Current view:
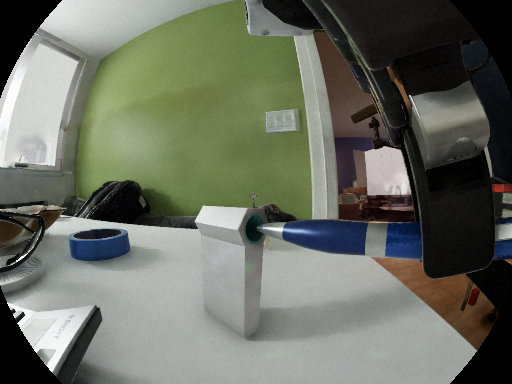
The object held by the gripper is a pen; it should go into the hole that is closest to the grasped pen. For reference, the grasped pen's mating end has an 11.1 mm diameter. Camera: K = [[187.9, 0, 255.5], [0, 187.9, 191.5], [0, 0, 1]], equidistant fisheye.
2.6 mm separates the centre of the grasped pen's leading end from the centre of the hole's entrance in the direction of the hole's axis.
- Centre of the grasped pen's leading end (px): (258, 228)
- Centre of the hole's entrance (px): (255, 228)
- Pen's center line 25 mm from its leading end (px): (311, 234)
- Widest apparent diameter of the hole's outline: 27 px
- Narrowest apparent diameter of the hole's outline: 18 px
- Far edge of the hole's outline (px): (264, 229)
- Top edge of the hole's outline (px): (257, 215)
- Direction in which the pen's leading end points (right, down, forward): [-0.73, 0.03, 0.68]
